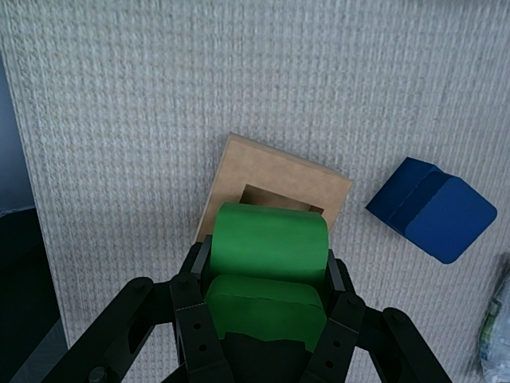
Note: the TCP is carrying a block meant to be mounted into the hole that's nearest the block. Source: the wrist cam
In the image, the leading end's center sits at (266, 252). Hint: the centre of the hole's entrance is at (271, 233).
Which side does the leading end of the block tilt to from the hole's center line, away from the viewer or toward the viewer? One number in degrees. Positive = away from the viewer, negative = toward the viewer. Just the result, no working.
+11

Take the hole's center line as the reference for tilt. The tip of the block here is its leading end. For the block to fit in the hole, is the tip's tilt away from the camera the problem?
Yes

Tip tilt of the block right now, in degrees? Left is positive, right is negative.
-4°

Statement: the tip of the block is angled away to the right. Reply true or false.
true

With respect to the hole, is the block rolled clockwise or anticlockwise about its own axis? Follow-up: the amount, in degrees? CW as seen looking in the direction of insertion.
13° anticlockwise

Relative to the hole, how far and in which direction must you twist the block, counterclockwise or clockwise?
Twist it 13° clockwise.

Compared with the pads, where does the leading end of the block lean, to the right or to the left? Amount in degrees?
0°

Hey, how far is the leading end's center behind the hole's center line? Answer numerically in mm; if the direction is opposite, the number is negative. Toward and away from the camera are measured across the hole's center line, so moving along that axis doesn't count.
-6.5

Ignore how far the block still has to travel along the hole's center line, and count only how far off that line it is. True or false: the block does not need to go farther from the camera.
False
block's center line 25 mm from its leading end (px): (266, 267)
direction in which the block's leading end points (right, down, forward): [0.04, -0.14, 0.99]
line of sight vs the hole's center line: 28°
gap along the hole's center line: 36.0 mm
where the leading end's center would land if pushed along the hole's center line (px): (260, 229)
